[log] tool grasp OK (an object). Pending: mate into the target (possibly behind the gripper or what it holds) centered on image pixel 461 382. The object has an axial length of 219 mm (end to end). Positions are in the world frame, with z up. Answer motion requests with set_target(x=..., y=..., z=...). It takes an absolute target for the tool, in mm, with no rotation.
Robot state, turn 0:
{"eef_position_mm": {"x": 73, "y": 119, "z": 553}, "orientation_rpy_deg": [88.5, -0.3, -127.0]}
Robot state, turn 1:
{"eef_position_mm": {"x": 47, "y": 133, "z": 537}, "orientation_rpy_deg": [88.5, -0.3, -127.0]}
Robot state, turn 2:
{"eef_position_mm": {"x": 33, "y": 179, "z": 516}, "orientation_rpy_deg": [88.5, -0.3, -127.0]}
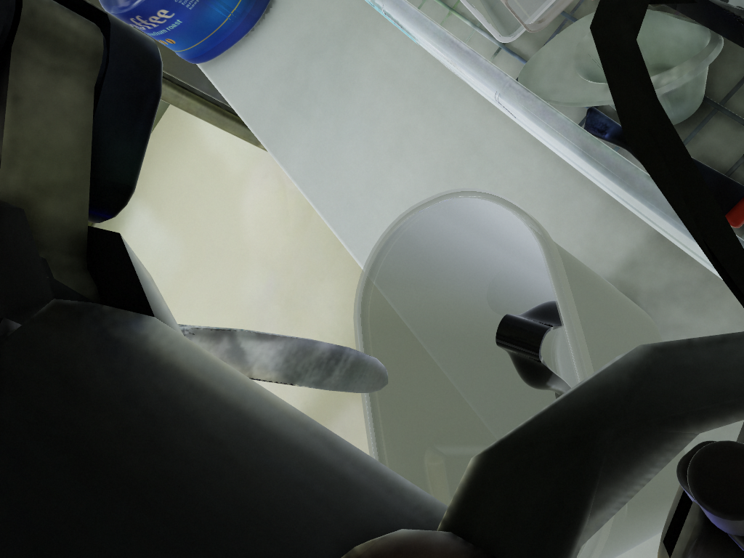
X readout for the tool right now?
33
